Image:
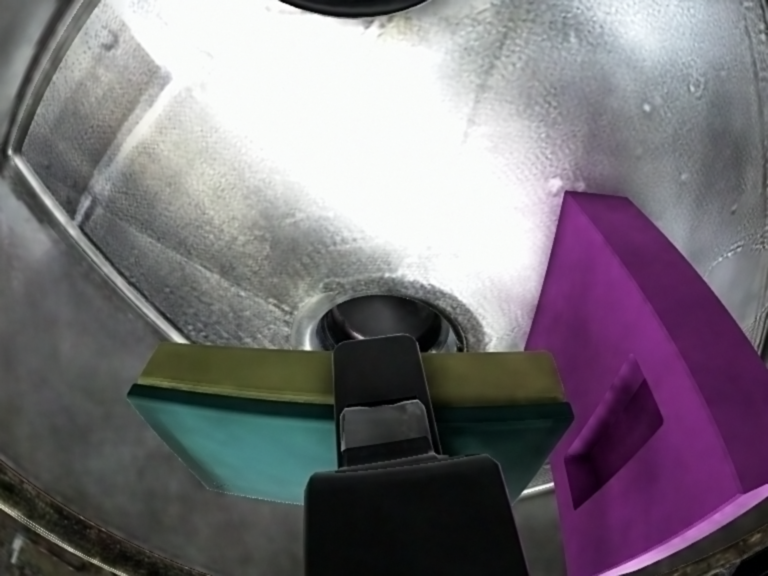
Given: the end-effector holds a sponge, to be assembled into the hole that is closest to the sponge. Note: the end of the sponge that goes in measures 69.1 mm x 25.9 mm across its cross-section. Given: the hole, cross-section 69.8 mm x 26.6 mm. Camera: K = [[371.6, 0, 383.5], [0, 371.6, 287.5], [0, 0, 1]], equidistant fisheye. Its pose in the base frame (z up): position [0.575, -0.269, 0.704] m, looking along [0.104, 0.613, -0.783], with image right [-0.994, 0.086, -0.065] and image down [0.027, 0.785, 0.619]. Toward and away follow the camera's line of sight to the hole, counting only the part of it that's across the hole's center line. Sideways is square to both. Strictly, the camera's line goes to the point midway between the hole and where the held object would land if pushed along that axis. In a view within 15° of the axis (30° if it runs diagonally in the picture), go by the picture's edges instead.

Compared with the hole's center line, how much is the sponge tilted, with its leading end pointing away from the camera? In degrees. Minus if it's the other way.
0
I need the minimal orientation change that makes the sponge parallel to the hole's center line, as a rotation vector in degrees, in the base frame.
[0, 1, 0]
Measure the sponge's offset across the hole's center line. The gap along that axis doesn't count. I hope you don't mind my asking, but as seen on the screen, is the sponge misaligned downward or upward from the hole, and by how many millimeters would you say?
Upward, 4 mm
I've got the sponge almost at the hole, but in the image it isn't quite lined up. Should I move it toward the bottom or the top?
bottom
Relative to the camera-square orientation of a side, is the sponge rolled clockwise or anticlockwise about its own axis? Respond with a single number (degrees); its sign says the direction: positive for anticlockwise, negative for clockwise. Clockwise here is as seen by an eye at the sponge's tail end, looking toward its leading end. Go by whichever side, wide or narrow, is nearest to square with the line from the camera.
28
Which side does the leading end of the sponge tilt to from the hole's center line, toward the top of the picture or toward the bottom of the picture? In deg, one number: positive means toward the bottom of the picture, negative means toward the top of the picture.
-1
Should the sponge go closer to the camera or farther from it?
Closer
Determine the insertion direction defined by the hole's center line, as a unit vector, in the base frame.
[-1.00, 0.04, 0.00]
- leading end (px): [533, 441]
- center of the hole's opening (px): [602, 445]
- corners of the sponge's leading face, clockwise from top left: [553, 346], [577, 419], [513, 509], [506, 454]
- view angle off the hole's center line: 61°
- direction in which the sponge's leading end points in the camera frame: [1.00, 0.00, -0.07]
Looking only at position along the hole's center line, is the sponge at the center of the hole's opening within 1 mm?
no
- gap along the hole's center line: 25 mm
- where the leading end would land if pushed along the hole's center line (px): [597, 434]
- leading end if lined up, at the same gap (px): [536, 452]
